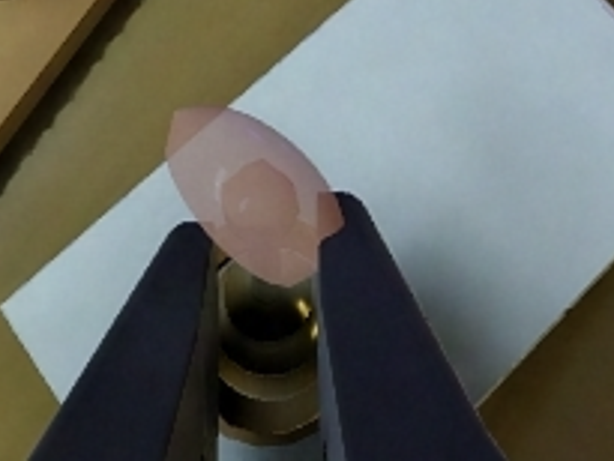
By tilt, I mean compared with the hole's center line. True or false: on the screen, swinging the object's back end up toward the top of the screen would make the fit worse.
True

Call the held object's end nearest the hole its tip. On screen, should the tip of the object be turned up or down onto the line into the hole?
up

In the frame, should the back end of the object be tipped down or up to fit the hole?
down

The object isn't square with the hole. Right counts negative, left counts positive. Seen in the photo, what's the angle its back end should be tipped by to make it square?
-2°
